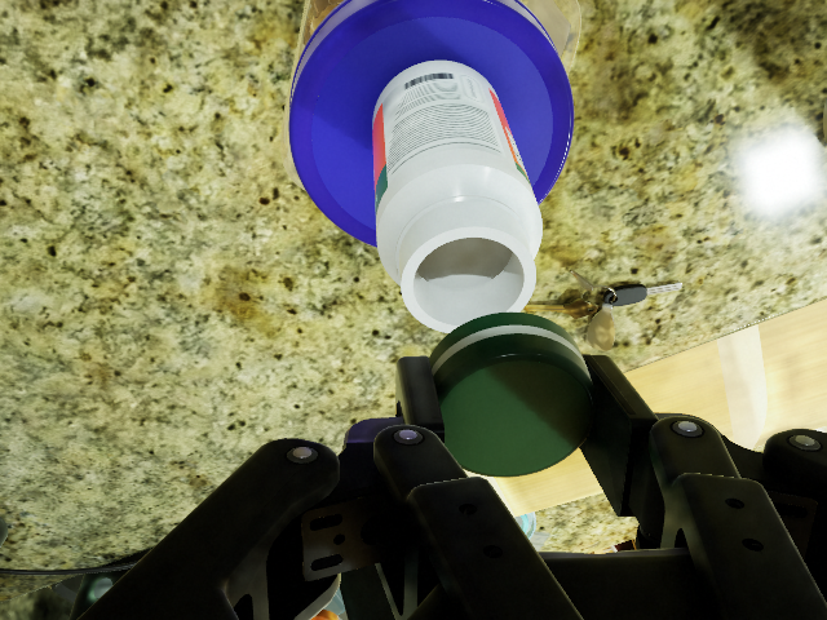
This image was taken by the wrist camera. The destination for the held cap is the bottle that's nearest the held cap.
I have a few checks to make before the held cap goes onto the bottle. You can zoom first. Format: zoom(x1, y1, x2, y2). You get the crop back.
zoom(320, 140, 660, 480)
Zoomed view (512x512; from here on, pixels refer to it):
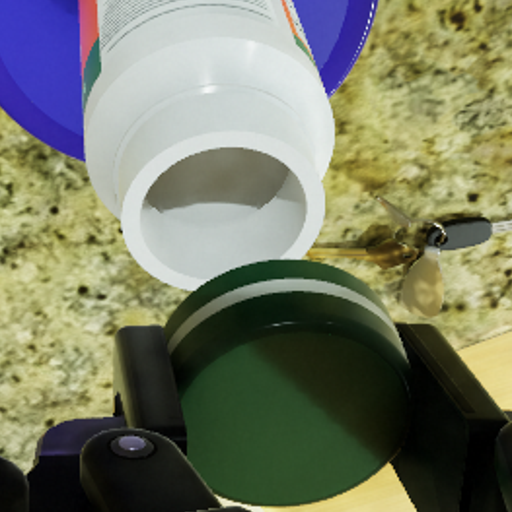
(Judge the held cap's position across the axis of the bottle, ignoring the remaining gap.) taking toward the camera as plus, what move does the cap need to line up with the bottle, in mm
+1.6 mm
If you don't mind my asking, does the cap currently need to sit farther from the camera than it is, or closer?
closer
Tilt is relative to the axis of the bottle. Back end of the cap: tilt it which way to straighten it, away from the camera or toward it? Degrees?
Away from the camera, 6°
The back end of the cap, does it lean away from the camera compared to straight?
No
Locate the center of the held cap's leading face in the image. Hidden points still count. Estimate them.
(275, 357)
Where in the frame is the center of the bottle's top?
(223, 216)
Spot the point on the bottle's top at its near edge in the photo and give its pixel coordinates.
(205, 133)
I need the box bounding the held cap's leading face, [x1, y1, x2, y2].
[155, 259, 395, 445]
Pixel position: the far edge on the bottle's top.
(239, 290)
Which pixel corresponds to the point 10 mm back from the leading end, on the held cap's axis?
(285, 399)
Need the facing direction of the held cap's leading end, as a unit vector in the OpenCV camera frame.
[-0.04, -0.56, 0.83]
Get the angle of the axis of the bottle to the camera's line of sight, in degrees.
38
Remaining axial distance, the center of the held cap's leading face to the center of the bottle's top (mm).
36.1 mm
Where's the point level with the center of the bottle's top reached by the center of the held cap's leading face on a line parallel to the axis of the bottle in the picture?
(244, 219)
